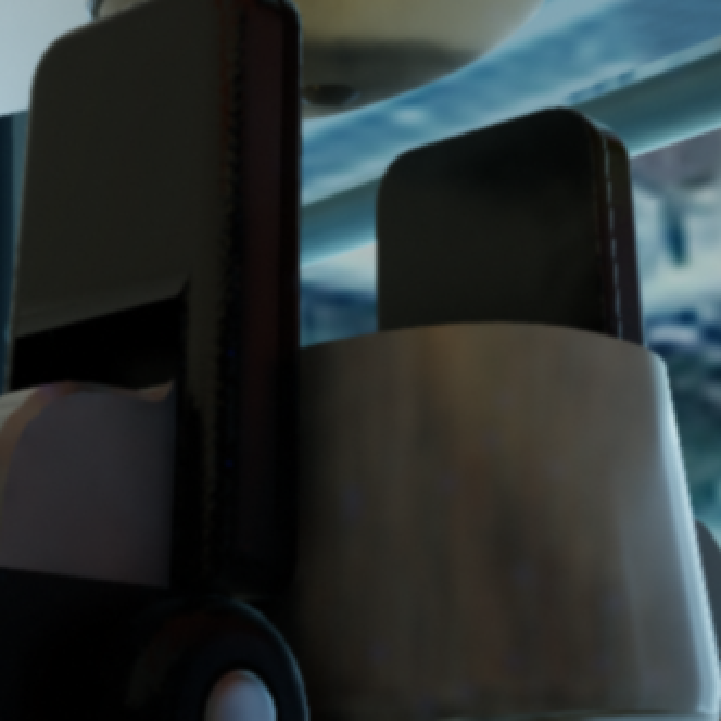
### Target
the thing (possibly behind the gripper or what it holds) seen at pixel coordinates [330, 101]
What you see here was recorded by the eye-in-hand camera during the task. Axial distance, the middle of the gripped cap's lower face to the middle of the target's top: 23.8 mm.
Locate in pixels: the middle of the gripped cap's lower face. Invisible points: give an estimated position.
(350, 416)
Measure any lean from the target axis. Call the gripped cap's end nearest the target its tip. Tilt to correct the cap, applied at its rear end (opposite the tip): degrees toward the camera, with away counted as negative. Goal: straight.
-5°
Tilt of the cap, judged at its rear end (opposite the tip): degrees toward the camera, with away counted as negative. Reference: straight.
5°
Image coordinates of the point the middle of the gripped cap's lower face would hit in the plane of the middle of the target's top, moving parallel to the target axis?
(321, 85)
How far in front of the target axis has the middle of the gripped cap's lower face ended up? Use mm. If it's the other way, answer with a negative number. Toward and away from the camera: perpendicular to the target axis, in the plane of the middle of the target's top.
3.7
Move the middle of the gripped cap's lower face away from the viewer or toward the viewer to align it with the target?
Away
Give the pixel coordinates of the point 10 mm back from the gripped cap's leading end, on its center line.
(364, 571)
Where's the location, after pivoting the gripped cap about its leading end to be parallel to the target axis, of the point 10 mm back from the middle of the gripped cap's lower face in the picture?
(364, 573)
